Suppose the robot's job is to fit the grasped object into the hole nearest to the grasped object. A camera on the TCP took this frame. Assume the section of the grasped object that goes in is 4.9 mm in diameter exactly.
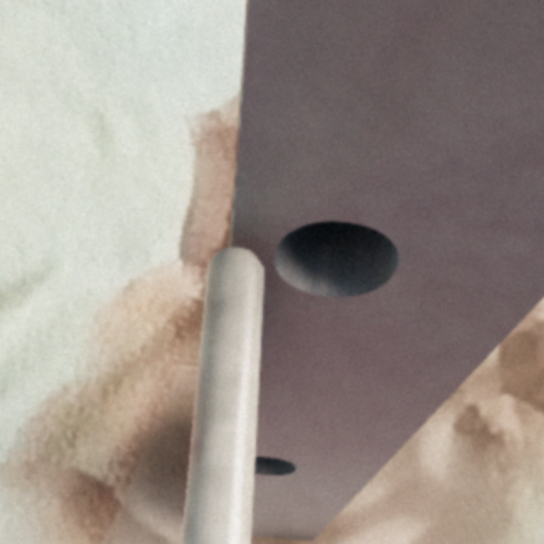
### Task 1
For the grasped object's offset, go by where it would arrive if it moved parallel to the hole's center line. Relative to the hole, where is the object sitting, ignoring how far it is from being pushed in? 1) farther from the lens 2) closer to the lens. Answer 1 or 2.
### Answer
2
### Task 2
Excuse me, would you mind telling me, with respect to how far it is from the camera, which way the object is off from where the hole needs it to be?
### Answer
Too near the camera
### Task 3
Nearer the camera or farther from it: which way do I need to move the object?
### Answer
Farther from it.
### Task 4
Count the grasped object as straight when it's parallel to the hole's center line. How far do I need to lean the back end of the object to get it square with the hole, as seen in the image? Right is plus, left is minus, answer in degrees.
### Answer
-2°
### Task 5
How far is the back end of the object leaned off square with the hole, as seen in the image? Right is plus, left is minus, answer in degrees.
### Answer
2°
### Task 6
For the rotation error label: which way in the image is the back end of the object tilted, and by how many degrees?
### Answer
Right, 2°
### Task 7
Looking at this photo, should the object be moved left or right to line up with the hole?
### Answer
It should be moved right.
